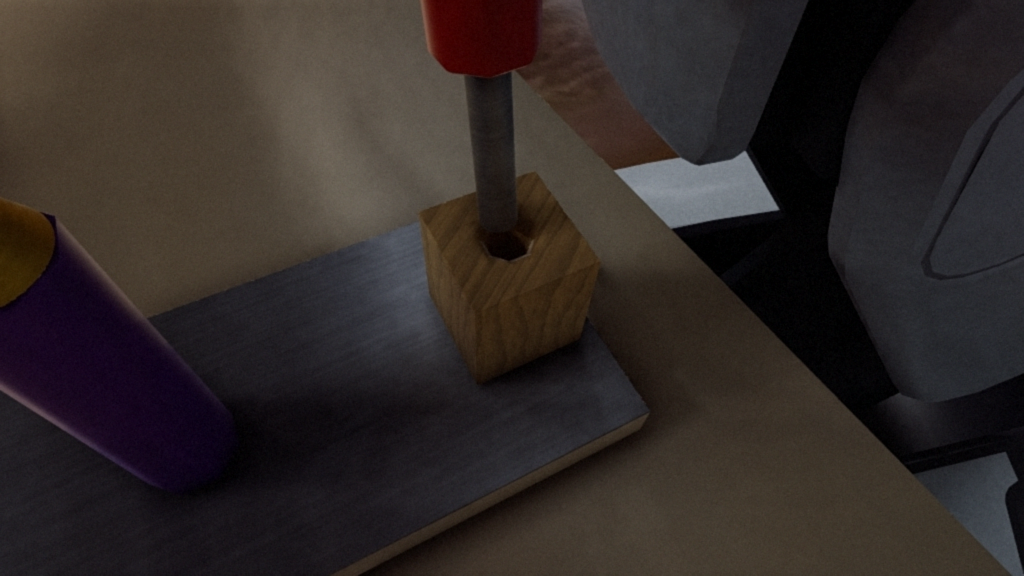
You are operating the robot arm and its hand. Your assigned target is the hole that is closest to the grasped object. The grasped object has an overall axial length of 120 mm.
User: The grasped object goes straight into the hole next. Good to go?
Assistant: No. Swing the grasped object's tail end 4 deg right and 6 deg towards the camera, pivoting on its leading end. Move the grasped object 2 mm right and 3 mm towards the camera. Then guide it straight in.
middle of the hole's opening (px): (507, 235)
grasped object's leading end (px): (498, 221)
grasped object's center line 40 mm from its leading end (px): (485, 50)
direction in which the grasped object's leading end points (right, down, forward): [0.04, 0.64, 0.77]
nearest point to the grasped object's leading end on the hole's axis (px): (507, 232)
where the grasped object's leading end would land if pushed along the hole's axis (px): (498, 224)
